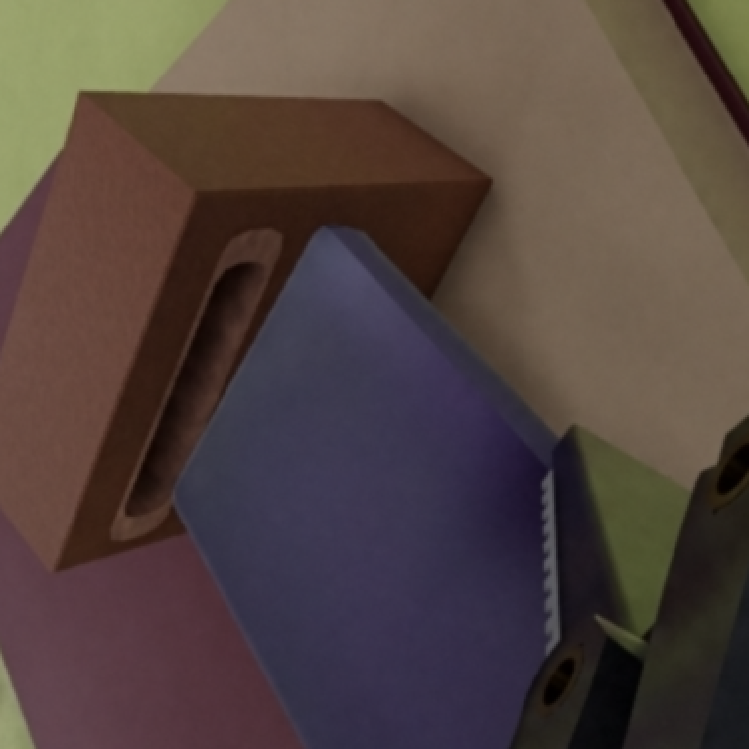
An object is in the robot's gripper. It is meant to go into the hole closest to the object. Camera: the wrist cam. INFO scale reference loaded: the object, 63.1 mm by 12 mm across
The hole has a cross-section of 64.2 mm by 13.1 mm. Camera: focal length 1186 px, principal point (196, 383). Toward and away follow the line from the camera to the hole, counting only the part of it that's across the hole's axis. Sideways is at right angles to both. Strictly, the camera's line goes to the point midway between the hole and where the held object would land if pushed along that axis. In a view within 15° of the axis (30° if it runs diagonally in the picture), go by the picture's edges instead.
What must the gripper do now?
Swing the object's rear end 8 degrees up in the image and 15 degrees away from the camera, pivoting on its leading end. Roll it 9 degrees counterclockwise, as seen from its rear end. Move the object 13 mm down in the image and 15 mm away from the camera. Then guide it straight in.
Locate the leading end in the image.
(258, 366)
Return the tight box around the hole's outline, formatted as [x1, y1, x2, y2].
[118, 260, 272, 521]
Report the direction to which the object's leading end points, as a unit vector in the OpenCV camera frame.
[-0.37, -0.59, 0.72]
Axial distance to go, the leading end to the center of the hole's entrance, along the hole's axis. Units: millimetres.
15 mm
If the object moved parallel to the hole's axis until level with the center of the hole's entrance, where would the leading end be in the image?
(209, 318)
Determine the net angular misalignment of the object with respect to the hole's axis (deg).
17 degrees
